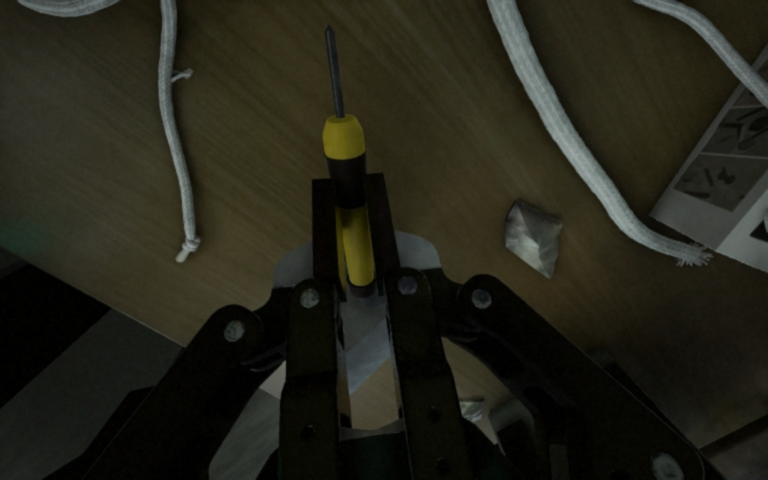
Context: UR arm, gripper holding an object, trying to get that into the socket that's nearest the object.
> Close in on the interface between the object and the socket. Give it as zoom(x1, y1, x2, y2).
zoom(280, 190, 440, 350)
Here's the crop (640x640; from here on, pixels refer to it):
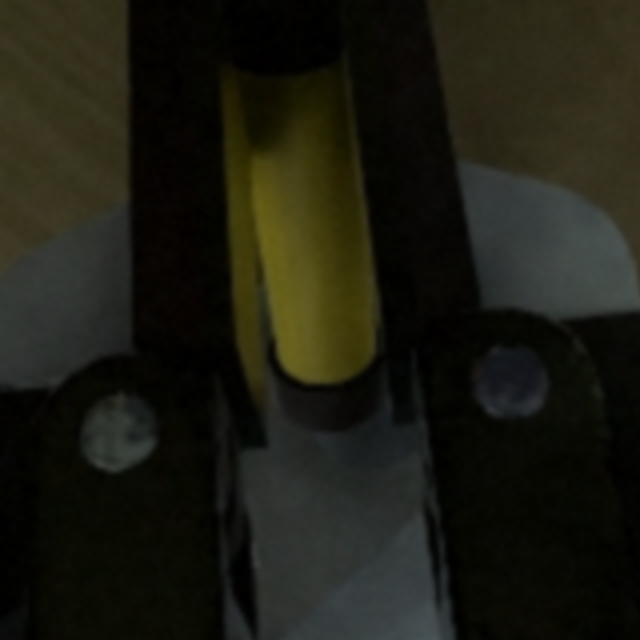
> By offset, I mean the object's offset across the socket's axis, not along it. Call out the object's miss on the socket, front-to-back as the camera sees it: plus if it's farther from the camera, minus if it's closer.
-1.3 mm
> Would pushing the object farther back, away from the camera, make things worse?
No
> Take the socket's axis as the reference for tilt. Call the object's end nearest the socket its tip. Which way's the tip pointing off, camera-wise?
Toward the camera.
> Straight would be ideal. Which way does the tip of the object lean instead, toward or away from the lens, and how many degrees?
Toward the lens, 11°
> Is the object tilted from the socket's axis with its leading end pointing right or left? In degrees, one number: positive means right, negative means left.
-6
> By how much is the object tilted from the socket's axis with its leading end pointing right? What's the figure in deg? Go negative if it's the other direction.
-6
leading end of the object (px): (334, 402)
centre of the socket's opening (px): (372, 413)
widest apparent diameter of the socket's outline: 124 px
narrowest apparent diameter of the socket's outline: 107 px
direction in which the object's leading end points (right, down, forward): [0.05, 0.78, 0.63]
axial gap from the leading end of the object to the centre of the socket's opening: 7.2 mm
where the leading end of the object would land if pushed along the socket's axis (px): (343, 431)
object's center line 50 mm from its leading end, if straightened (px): (246, 117)
